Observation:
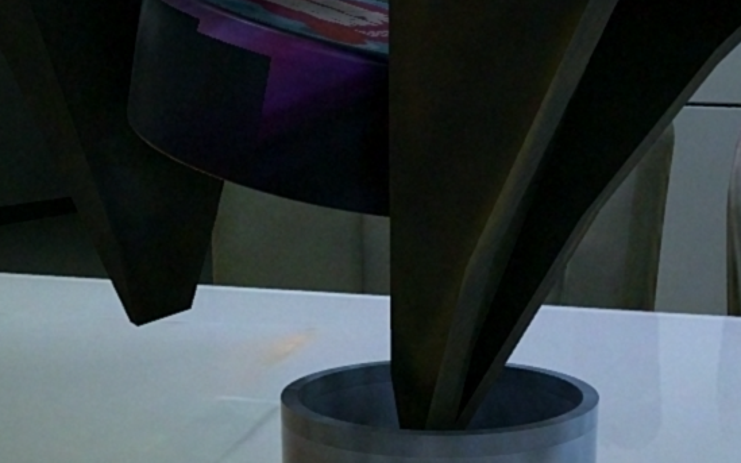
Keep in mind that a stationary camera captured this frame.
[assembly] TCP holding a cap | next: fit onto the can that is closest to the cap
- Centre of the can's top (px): (442, 392)
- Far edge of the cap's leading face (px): (343, 111)
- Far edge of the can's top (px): (435, 358)
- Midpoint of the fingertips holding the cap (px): (282, 385)
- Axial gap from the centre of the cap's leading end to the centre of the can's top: 29.2 mm
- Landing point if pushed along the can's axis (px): (331, 374)
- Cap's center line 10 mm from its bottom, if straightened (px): (328, 72)
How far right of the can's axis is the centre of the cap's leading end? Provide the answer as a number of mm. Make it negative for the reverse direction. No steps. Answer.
-14.1
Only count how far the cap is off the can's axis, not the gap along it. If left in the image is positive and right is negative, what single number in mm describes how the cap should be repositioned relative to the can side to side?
-14.1 mm
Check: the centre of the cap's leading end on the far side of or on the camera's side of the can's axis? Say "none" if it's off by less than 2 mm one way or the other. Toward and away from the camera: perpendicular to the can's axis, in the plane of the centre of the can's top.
Far side
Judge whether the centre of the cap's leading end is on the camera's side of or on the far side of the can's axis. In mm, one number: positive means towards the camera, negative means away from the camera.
-10.2
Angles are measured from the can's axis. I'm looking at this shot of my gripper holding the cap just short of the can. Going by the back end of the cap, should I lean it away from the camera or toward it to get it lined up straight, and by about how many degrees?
Away from the camera, 11°
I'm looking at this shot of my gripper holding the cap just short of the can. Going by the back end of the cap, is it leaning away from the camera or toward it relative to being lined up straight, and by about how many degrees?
Toward the camera, 11°
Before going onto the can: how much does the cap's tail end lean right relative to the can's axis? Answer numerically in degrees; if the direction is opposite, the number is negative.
11
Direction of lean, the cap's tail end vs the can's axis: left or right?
Right
